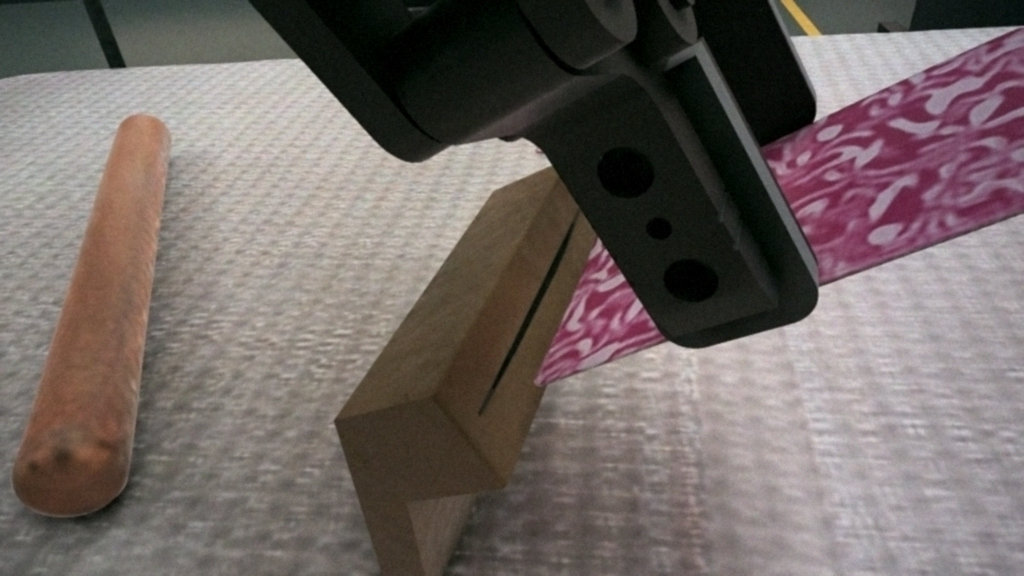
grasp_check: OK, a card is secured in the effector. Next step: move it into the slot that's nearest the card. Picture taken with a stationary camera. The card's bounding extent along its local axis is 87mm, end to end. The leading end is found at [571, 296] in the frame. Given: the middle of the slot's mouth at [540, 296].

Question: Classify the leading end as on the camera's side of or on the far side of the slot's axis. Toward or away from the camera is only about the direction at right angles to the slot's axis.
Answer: Far side

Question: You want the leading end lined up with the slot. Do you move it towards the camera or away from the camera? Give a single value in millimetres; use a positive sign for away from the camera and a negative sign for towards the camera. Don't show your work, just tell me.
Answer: -1.5

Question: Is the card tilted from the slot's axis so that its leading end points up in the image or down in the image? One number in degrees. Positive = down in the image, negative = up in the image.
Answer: 5.0

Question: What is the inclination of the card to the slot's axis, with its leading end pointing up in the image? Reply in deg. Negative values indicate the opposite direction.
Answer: -5.0

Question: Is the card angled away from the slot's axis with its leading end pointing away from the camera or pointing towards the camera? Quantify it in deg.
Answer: Away, 2.9°

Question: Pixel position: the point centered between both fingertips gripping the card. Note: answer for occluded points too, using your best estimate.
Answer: [753, 198]

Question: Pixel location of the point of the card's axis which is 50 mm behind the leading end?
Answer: [809, 195]

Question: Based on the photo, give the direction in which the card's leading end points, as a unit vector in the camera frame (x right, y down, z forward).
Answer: [-0.74, 0.34, 0.58]

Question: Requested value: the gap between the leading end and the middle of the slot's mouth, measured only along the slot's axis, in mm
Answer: 6.3 mm

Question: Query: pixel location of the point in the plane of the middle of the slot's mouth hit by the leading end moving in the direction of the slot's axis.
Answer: [546, 303]

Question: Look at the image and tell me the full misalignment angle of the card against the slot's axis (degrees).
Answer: 5.7°
